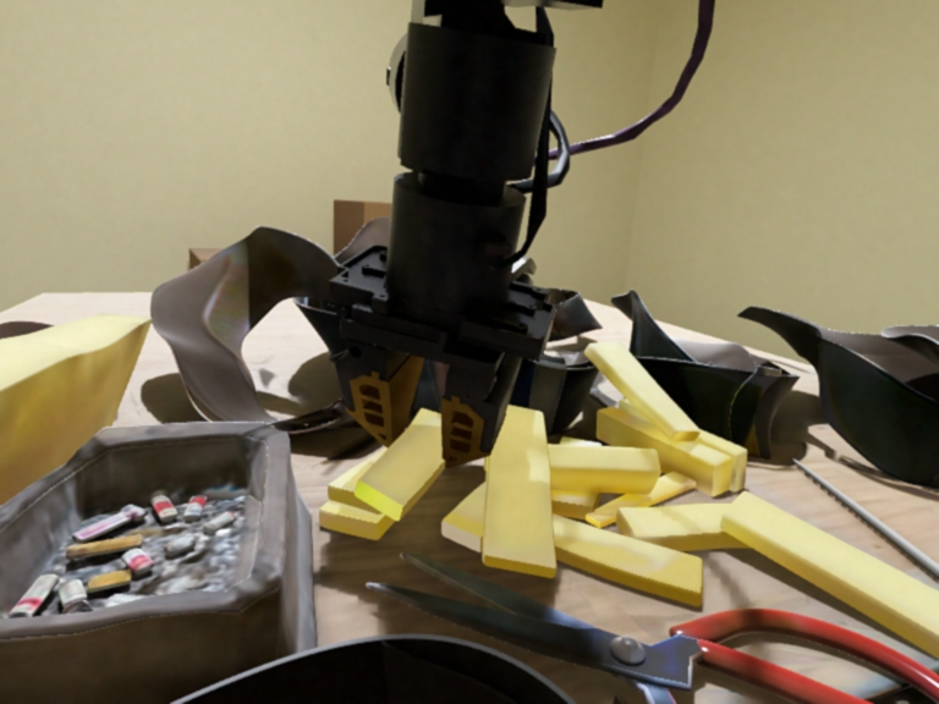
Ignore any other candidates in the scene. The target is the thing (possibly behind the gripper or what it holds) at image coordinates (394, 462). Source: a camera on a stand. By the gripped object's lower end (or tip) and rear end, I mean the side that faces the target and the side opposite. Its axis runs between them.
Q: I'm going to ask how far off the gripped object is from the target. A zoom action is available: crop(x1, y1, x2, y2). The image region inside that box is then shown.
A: crop(250, 350, 510, 610)
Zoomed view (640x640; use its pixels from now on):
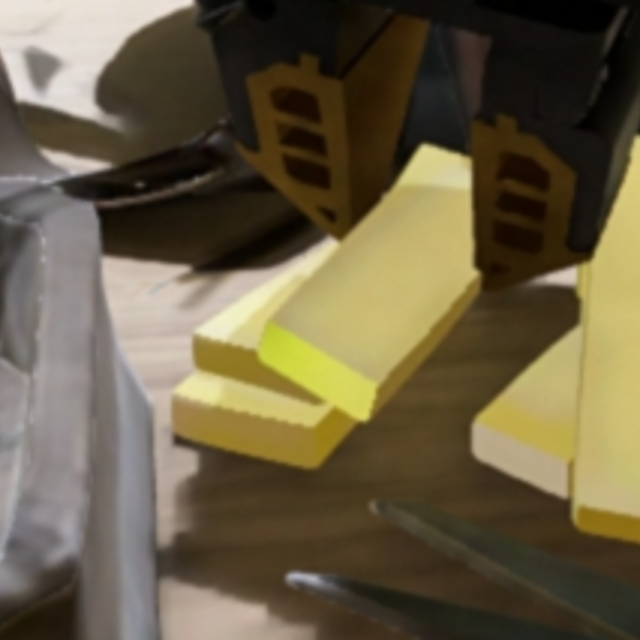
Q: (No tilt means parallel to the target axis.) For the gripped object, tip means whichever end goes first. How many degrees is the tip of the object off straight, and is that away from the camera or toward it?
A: 6°, away from the camera
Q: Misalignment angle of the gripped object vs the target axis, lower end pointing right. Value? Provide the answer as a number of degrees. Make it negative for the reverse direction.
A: -8
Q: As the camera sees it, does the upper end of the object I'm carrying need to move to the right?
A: No
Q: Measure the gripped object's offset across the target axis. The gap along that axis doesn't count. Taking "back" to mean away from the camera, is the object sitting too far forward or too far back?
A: too far forward
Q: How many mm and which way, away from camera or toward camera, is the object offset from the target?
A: 18 mm toward the camera.
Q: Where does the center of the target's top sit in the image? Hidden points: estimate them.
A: [356, 277]
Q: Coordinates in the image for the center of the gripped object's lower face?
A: [405, 284]
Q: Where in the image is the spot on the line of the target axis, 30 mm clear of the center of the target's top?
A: [360, 153]
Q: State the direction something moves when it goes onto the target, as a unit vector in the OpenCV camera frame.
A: [-0.06, 0.97, 0.24]
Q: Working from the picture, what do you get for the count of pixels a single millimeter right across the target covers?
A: 4.4
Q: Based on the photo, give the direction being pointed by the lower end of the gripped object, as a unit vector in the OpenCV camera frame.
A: [-0.21, 0.92, 0.32]
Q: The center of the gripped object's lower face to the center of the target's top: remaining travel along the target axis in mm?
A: 7 mm
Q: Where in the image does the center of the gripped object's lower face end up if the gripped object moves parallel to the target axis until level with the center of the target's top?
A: [403, 315]
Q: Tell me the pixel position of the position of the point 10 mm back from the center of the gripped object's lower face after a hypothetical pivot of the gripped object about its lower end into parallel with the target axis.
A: [407, 241]
